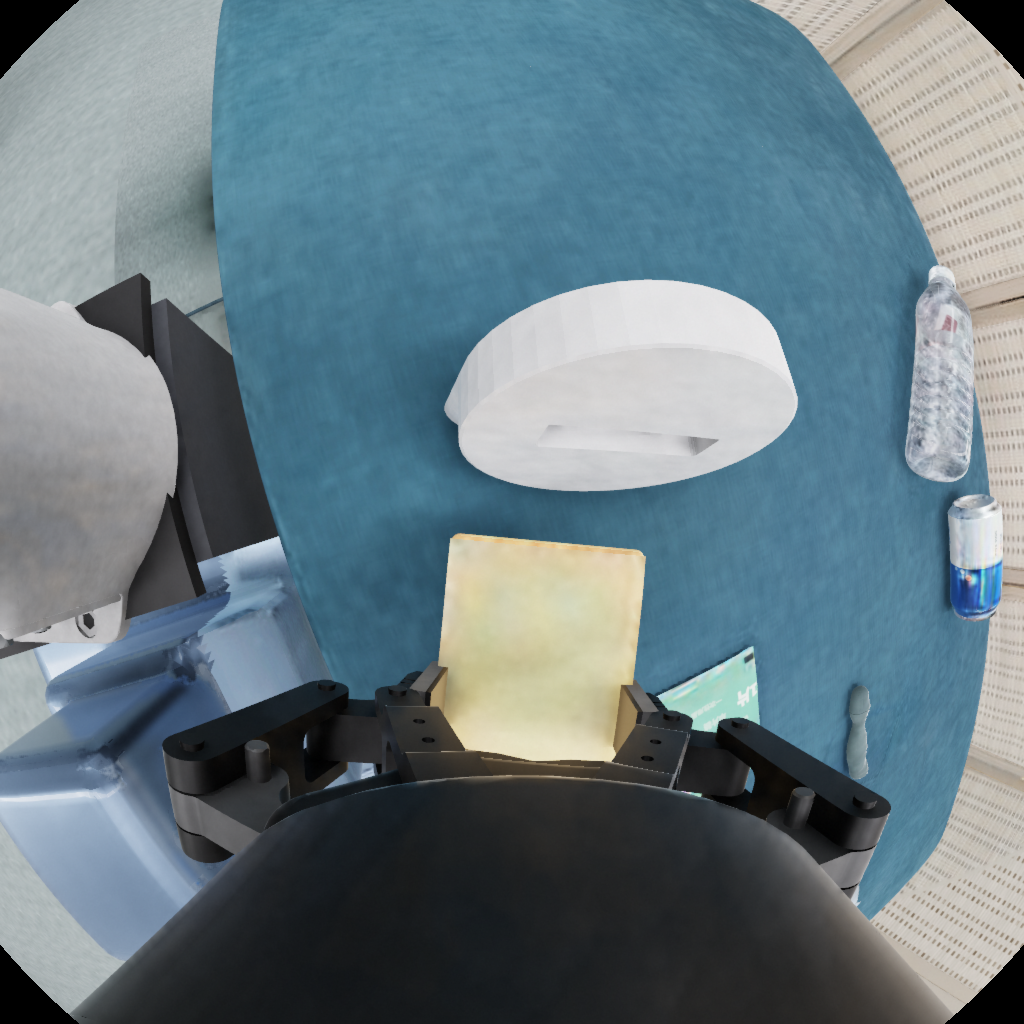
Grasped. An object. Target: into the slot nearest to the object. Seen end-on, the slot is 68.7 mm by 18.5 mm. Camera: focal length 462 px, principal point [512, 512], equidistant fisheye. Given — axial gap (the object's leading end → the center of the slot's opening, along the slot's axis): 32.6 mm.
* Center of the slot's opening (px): [631, 442]
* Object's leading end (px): [548, 541]
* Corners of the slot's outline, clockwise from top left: [548, 424], [720, 439], [694, 456], [533, 446]
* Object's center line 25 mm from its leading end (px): [541, 610]
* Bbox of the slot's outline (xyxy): [533, 424, 720, 456]
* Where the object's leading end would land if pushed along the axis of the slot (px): [542, 455]
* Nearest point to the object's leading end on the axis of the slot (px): [642, 530]
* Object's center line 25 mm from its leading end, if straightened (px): [553, 611]

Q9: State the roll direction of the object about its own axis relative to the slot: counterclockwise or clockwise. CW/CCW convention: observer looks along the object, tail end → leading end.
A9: Counterclockwise

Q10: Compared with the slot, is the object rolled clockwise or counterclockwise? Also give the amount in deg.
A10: Counterclockwise, 16 degrees

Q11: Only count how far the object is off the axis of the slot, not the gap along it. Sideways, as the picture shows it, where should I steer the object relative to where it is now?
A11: Further right

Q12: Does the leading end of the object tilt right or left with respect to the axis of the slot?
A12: Right

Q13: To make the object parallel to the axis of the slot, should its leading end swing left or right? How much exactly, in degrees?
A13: Left, 10 degrees

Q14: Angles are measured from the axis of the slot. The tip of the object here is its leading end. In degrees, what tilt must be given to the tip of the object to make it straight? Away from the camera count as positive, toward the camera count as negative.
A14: +6°

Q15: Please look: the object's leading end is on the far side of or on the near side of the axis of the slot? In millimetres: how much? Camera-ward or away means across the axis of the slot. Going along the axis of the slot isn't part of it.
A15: Far side, 4.2 mm
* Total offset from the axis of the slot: 33.3 mm
